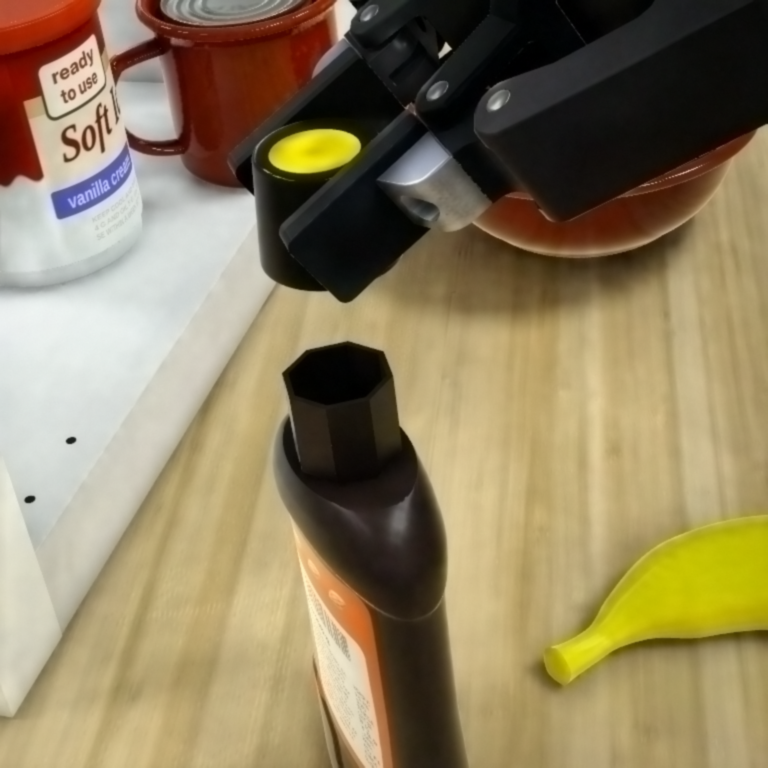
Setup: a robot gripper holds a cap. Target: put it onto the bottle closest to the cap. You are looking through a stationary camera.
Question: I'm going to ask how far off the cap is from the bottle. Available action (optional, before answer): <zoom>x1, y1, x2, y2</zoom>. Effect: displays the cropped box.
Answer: <zoom>100, 130, 470, 500</zoom>
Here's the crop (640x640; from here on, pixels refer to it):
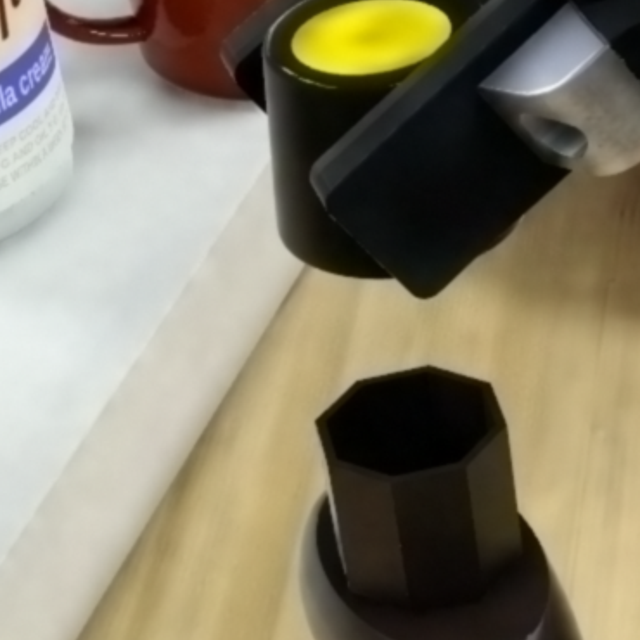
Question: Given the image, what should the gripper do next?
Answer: Move the cap 3 mm to the left and 1 mm nearer to the camera. Then guide it straight on.
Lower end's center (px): [402, 212]
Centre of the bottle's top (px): [410, 422]
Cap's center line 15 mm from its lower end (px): [387, 108]
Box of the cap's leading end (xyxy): [277, 148, 527, 280]
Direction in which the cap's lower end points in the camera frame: [0.10, 0.80, 0.59]
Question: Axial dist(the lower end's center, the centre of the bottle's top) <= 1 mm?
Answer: No
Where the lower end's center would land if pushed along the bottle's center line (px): [431, 414]
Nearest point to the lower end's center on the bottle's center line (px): [379, 220]
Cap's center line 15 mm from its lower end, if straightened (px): [387, 109]
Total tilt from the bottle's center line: 1°
